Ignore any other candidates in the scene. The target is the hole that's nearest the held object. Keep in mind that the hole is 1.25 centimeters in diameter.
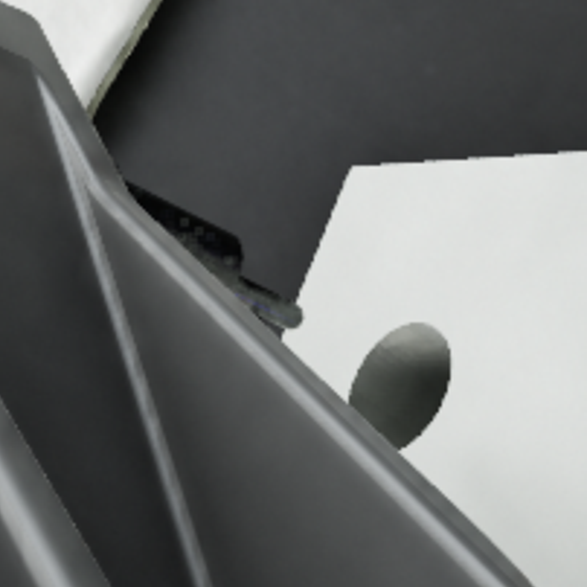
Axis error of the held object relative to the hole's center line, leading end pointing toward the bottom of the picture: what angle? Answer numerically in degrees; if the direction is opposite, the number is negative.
-8
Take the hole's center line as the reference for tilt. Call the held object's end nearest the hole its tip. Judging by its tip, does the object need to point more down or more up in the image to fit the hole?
down
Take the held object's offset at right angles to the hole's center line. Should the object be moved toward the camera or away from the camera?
away from the camera
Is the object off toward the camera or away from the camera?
toward the camera
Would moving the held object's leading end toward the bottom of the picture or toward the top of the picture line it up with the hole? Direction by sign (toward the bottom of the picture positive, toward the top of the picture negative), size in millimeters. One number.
0
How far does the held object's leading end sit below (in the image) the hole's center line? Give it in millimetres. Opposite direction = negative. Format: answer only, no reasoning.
0
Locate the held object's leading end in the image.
(301, 321)
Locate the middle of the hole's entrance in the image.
(397, 386)
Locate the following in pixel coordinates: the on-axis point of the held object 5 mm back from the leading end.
(254, 297)
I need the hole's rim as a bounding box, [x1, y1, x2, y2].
[347, 322, 451, 454]
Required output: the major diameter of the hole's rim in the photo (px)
142
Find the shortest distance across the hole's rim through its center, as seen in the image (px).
91
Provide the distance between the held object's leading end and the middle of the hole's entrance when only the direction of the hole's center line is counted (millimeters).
13
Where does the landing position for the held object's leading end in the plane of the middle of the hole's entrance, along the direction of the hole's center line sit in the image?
(406, 394)
